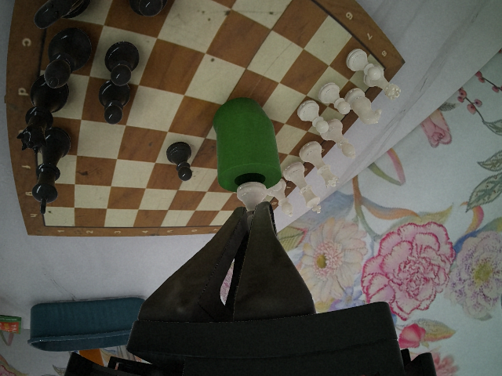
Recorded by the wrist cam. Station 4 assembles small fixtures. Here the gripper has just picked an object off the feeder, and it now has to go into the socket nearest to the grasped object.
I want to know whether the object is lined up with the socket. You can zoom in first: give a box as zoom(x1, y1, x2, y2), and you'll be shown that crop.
zoom(210, 150, 310, 250)
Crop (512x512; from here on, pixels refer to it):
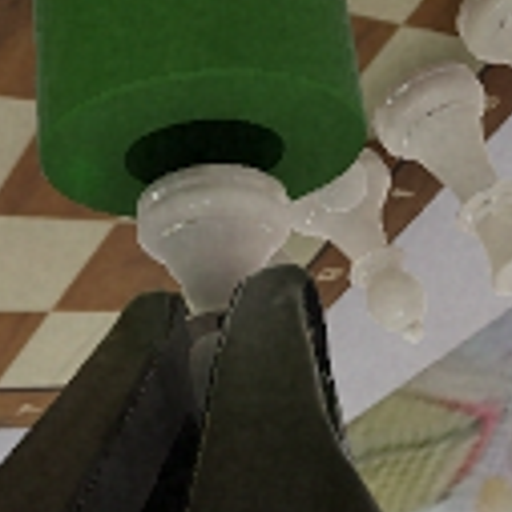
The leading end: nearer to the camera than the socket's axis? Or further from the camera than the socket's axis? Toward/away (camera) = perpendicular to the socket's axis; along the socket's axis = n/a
Further
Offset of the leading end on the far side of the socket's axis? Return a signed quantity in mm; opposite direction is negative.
4.2
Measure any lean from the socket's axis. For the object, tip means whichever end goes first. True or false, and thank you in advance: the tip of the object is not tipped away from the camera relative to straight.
False
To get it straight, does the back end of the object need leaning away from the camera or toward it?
Away from the camera
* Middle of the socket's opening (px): (204, 156)
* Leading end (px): (212, 201)
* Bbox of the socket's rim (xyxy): [123, 118, 284, 190]
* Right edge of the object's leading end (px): (287, 195)
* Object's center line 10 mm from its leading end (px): (219, 286)
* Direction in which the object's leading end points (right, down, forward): [-0.07, -0.86, 0.50]
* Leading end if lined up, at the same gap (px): (207, 185)
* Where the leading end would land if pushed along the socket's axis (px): (209, 173)
